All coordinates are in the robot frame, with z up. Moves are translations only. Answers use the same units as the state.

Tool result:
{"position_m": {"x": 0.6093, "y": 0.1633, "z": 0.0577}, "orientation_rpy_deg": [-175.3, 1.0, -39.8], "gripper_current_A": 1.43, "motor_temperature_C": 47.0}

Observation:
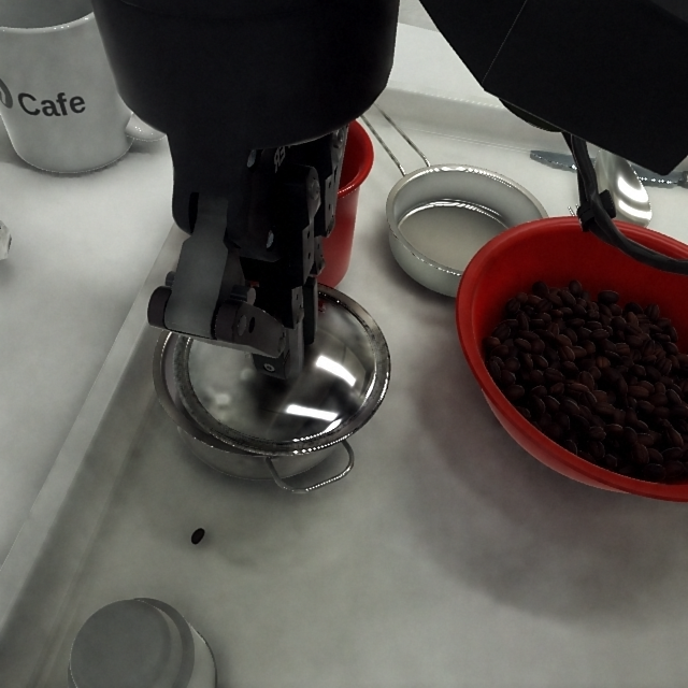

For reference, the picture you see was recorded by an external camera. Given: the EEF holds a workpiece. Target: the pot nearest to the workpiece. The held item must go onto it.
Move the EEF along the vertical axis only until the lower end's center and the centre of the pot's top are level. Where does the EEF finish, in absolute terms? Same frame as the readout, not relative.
{"x": 0.6093, "y": 0.1633, "z": 0.0535}
